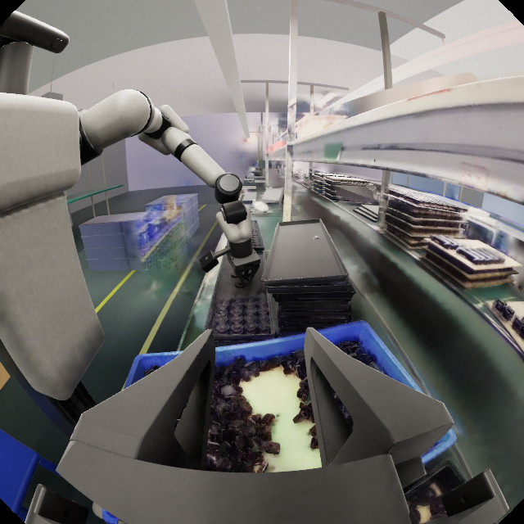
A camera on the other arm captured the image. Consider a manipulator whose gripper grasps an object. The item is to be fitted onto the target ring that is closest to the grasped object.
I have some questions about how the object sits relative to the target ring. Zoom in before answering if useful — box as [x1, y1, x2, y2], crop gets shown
[200, 230, 300, 330]
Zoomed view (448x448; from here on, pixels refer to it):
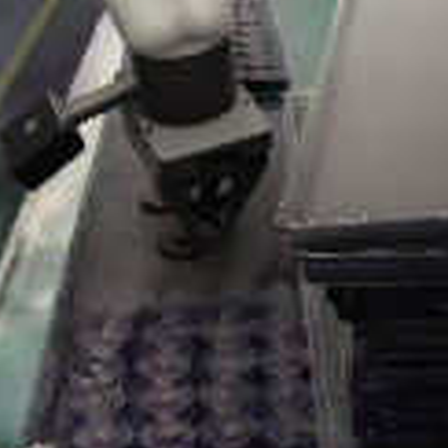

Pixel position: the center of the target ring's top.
(180, 241)

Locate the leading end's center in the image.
(209, 229)

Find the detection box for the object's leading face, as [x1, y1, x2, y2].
[186, 214, 233, 245]

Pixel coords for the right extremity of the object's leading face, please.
(233, 227)

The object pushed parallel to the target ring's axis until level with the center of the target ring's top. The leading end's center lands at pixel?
(210, 236)

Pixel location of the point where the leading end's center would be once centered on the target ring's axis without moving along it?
(180, 235)
